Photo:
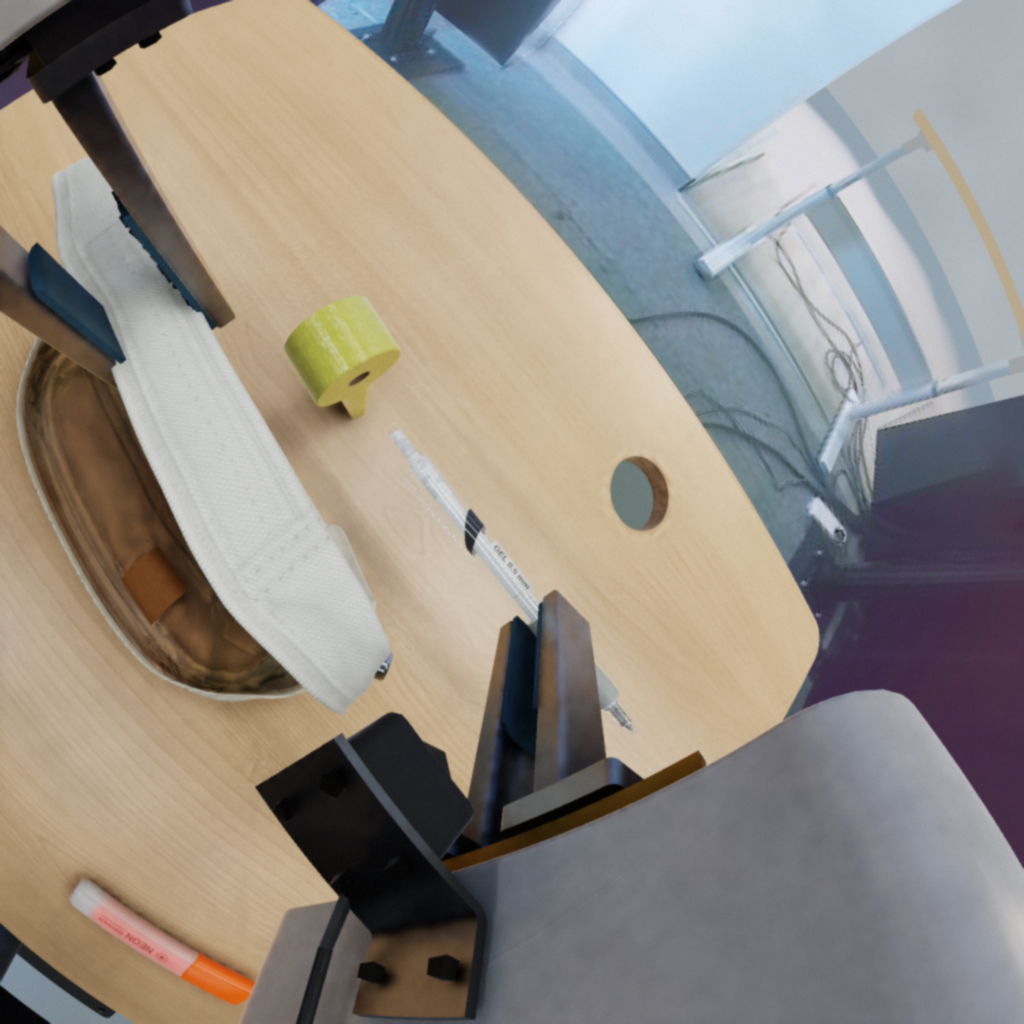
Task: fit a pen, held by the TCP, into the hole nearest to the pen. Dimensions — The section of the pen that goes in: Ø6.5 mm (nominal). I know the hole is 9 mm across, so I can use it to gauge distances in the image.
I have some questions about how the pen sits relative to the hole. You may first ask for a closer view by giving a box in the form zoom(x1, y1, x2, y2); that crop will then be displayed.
zoom(310, 350, 470, 510)
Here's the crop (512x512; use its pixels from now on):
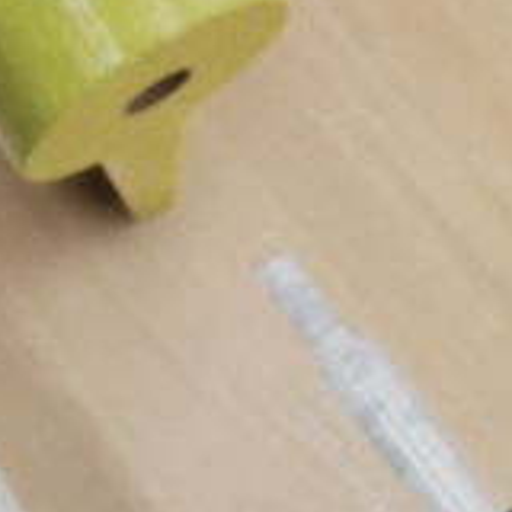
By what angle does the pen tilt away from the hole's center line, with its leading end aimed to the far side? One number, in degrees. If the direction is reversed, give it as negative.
12
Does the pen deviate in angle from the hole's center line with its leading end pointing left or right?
Left
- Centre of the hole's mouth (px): [158, 91]
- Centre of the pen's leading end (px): [257, 246]
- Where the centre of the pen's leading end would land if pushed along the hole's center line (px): [155, 87]
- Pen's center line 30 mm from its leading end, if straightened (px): [397, 461]
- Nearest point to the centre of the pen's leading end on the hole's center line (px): [258, 248]
